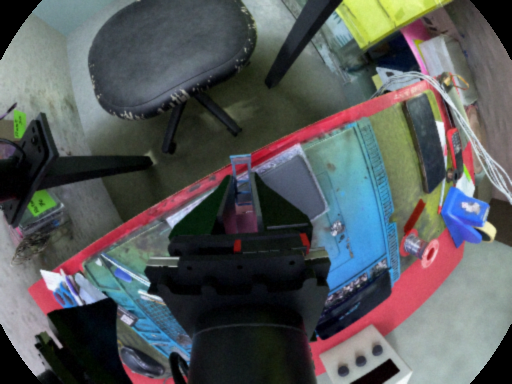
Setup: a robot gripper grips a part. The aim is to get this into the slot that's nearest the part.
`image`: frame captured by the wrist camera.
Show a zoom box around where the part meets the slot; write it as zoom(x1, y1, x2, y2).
zoom(180, 140, 280, 240)
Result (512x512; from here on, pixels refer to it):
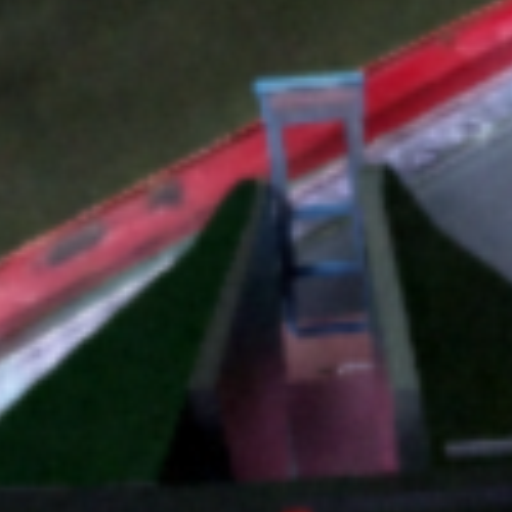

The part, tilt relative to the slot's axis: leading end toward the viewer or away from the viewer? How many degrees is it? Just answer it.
Away, 9.0 degrees

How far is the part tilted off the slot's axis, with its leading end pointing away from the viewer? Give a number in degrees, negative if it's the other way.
9.0

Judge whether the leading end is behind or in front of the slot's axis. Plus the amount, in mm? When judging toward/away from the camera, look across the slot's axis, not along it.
Can't tell exactly from this view: probably between 7.0 mm in front and 7.0 mm behind. I'd look again from closer, or from another side.
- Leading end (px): (332, 334)
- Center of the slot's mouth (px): (371, 365)
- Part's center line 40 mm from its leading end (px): (310, 91)
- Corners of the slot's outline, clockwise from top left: (323, 368), (418, 358), (420, 361), (324, 372)
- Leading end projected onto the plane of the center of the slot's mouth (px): (335, 363)
